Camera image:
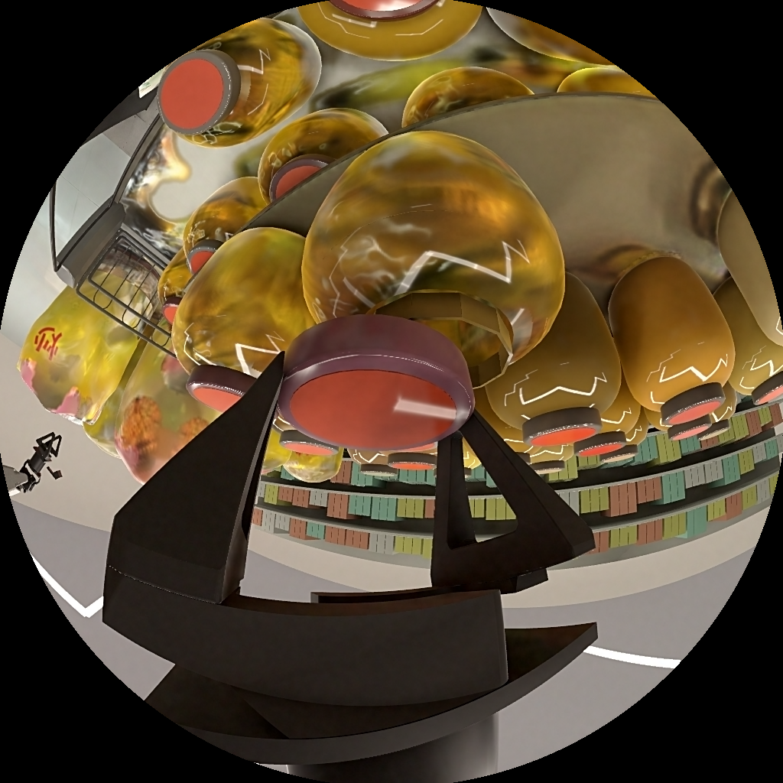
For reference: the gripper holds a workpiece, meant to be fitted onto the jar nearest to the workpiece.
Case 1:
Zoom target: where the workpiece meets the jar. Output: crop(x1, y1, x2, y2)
crop(210, 160, 660, 610)
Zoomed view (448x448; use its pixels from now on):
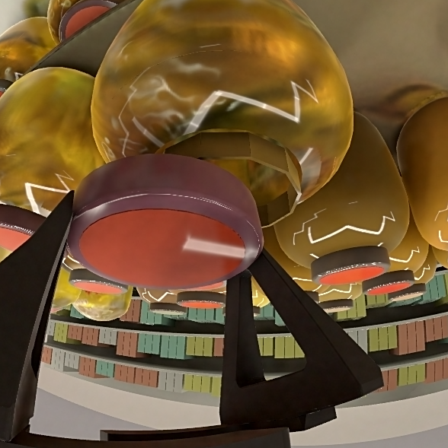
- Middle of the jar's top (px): (225, 203)
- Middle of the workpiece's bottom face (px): (163, 223)
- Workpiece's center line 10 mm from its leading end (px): (162, 246)
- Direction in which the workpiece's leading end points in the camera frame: [0.00, -0.85, 0.53]
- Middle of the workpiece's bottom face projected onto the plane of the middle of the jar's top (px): (166, 197)
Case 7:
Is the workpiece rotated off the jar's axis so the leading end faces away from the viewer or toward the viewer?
Away
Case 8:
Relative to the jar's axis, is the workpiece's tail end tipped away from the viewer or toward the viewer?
Toward
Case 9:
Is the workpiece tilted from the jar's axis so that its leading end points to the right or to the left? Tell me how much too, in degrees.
4° left
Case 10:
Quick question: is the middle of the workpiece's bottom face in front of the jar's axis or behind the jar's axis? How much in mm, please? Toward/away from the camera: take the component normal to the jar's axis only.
2 mm in front
